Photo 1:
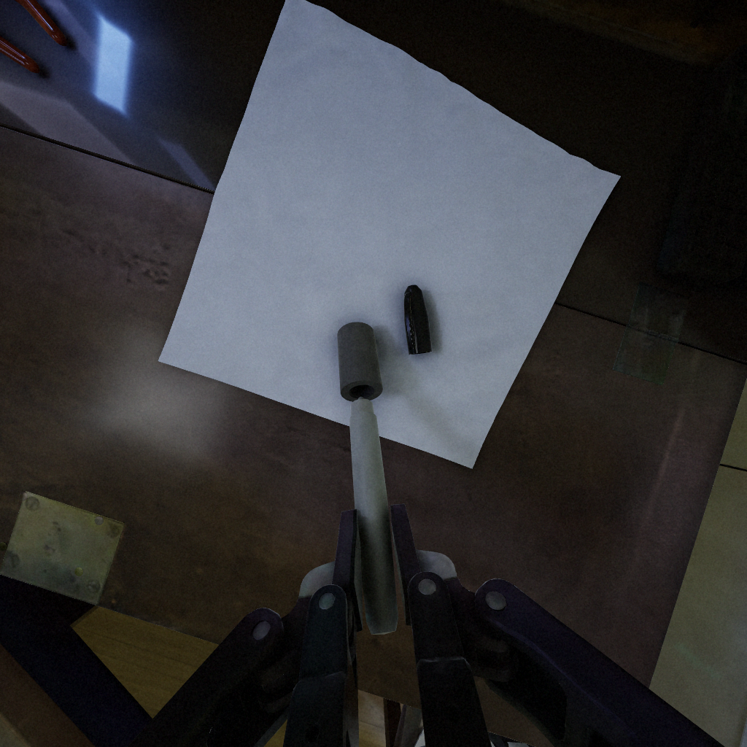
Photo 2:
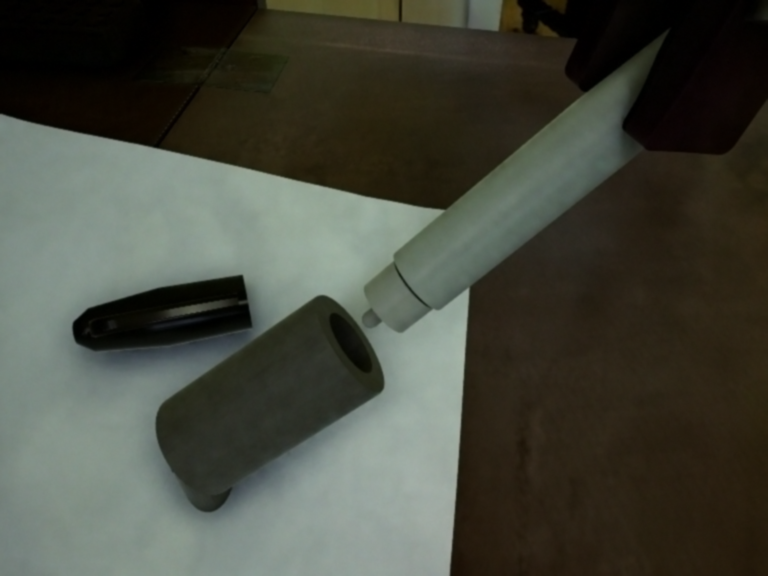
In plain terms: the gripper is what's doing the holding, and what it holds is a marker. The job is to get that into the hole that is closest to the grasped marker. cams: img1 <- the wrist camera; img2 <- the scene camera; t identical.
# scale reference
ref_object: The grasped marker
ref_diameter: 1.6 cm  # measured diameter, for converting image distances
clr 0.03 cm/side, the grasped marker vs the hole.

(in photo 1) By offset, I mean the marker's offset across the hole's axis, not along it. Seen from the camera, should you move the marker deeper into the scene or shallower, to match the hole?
Deeper
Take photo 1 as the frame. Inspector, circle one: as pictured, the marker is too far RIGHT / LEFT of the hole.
Left
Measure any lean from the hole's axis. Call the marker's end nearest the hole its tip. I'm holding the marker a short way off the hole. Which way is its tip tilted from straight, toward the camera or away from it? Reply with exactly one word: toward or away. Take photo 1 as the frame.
away
